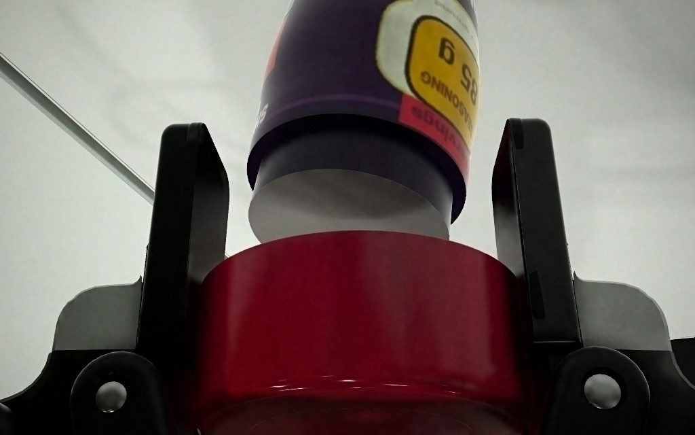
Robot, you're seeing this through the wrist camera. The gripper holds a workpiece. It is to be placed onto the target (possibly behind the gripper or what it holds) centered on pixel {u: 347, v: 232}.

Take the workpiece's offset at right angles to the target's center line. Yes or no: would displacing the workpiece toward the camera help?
No

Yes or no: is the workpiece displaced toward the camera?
Yes

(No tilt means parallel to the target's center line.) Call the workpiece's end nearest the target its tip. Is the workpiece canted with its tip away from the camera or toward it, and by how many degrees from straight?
Tip toward the camera, 6°

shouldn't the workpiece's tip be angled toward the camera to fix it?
no

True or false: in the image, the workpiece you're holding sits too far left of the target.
False

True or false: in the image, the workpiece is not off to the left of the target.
True

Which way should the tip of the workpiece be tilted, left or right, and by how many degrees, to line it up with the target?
Right, 8 degrees

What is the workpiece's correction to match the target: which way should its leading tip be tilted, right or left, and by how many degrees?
Right, 8 degrees
